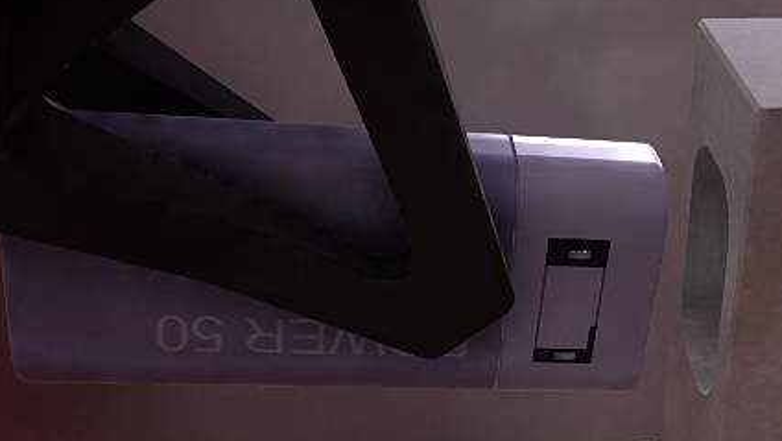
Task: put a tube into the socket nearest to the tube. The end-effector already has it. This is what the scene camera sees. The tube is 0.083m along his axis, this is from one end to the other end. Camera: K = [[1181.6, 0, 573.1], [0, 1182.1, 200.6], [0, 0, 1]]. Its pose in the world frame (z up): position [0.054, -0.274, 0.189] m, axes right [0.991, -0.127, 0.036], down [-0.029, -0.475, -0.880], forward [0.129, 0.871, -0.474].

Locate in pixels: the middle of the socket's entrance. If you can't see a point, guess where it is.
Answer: (703,272)

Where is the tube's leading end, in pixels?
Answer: (641,269)

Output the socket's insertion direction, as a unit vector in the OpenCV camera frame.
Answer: [0.99, -0.03, 0.13]

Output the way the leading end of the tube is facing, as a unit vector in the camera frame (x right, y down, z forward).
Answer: [0.98, 0.05, 0.19]

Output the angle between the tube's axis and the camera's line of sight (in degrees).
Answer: 76°

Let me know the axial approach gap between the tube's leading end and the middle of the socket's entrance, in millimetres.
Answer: 11 mm

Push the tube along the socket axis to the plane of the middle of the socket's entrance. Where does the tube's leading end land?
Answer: (713,266)

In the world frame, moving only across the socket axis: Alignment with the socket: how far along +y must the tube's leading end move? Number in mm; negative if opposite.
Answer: 5

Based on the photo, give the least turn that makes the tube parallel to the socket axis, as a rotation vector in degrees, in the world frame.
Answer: [0, -5, -1]

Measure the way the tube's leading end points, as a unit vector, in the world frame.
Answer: [1.00, 0.02, -0.09]

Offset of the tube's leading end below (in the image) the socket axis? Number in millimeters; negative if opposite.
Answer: -1

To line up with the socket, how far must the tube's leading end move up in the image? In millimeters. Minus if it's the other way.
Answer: -1

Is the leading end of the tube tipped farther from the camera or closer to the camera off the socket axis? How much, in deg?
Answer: farther, 4°

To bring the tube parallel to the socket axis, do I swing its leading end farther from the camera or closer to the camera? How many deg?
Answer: closer, 4°

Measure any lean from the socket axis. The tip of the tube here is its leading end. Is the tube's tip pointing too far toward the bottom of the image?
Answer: Yes

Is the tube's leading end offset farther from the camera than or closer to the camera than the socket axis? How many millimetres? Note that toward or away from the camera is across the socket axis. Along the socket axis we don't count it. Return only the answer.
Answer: closer, 6 mm

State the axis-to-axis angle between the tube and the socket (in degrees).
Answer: 5°
